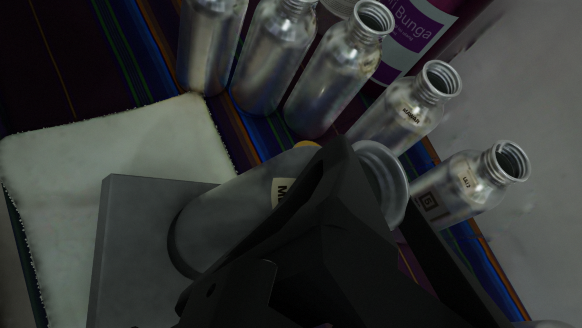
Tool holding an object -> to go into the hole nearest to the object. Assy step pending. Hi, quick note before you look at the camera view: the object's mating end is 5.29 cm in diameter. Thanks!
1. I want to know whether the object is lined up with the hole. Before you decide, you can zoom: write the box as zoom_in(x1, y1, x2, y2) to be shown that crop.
zoom_in(150, 28, 450, 328)
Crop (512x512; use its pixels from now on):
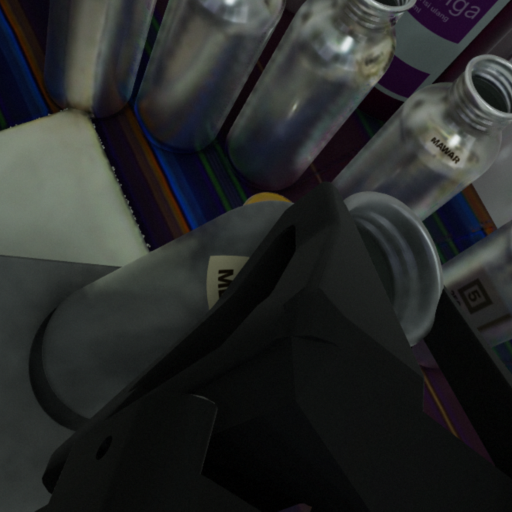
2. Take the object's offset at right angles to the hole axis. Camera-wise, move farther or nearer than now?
Nearer
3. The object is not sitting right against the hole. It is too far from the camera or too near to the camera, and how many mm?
Too far from the camera, by 2.3 mm.
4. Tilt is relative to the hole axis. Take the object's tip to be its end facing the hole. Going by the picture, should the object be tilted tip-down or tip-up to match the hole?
tip-up
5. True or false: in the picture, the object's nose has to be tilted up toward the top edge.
True
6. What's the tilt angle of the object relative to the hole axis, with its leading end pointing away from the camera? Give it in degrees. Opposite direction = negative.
-0.3
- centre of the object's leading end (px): x=107, y=351
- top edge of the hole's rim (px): x=100, y=292
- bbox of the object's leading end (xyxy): [40, 285, 167, 421]
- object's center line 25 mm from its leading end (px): x=134, y=343
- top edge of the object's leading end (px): x=107, y=285
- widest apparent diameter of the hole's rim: 141 px
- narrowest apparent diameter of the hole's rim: 130 px
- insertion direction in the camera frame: [-0.55, 0.15, 0.82]
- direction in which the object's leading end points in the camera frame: [-0.55, 0.26, 0.80]
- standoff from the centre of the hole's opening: 3.6 mm
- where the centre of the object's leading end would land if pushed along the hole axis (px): x=103, y=351
